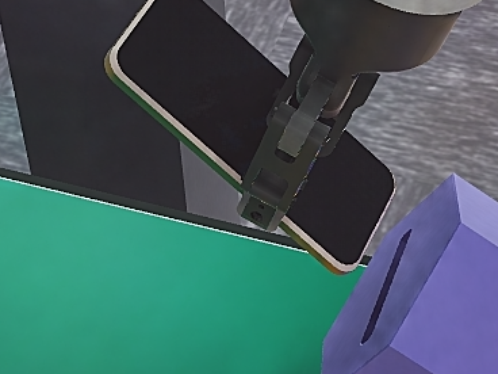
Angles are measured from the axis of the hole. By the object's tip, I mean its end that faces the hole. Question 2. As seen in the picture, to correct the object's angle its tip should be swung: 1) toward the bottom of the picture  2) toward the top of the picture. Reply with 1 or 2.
2
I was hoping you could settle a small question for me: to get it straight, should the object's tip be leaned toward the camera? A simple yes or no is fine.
Yes
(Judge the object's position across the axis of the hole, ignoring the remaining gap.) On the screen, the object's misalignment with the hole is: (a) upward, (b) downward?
(a) upward
